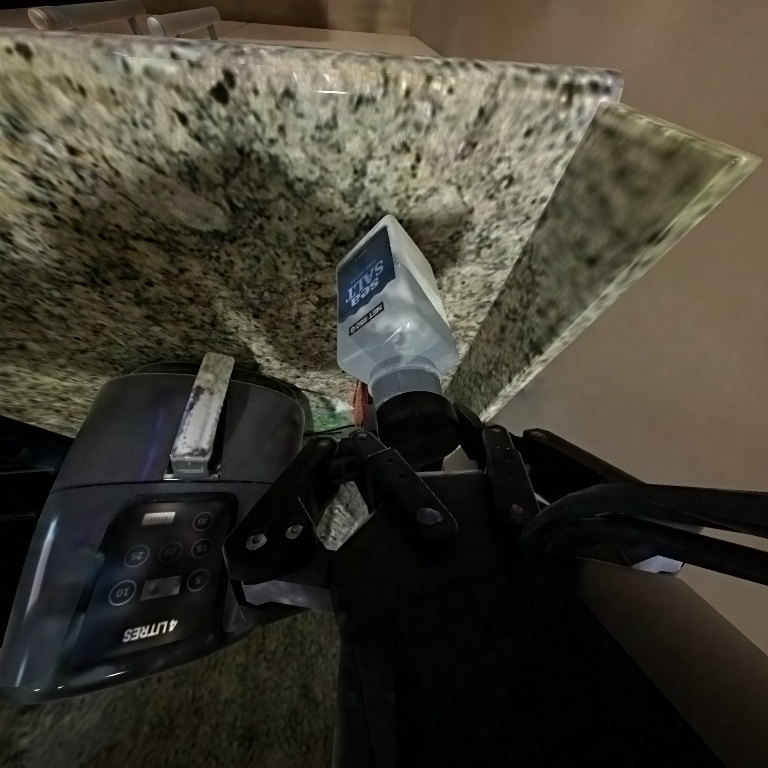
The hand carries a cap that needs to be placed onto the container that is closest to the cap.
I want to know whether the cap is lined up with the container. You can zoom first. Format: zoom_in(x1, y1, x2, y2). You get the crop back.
zoom_in(340, 350, 470, 480)
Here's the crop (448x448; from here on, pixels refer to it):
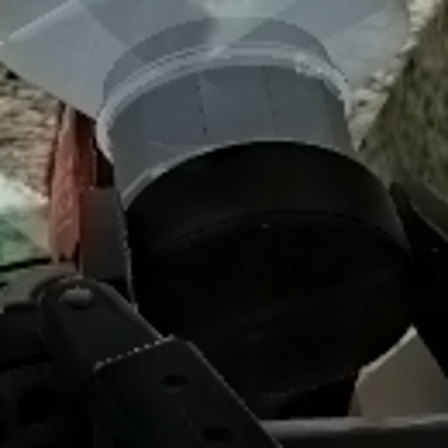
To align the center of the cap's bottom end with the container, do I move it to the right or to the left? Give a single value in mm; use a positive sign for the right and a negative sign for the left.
-2.1
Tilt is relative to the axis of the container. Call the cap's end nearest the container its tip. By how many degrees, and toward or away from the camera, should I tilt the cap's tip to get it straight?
15.8 degrees, toward the camera.
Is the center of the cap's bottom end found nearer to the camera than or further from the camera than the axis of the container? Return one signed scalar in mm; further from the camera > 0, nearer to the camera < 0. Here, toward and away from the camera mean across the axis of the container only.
0.0
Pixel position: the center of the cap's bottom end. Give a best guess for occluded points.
(255, 239)
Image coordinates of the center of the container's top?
(237, 199)
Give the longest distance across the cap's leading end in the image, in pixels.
281 px
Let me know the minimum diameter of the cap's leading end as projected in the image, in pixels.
176 px
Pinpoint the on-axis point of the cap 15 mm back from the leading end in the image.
(267, 303)
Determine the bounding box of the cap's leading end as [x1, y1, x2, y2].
[116, 139, 394, 318]
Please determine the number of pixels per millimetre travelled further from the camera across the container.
2.1
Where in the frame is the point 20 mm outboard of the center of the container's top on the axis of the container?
(254, 294)
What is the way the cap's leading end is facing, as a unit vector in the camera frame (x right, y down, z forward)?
[-0.06, -0.68, 0.73]
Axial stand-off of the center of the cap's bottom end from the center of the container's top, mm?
9.0 mm
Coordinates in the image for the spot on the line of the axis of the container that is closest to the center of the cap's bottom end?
(244, 240)
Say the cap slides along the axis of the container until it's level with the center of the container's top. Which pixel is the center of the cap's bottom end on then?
(247, 197)
